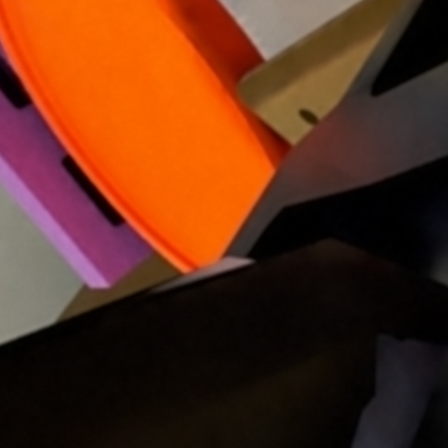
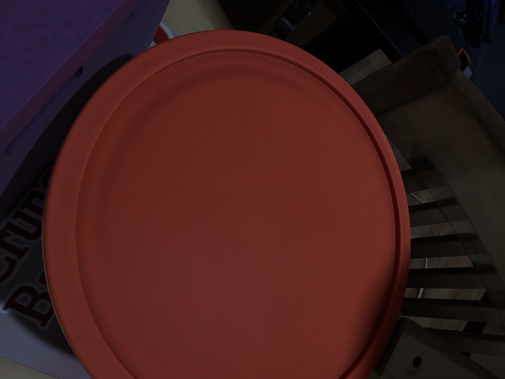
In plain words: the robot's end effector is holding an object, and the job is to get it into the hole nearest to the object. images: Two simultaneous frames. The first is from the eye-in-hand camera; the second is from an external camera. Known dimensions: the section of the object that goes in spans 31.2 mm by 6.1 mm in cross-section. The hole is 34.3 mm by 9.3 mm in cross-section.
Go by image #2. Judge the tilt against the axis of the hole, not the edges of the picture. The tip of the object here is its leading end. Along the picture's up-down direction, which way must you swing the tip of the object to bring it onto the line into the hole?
Upward
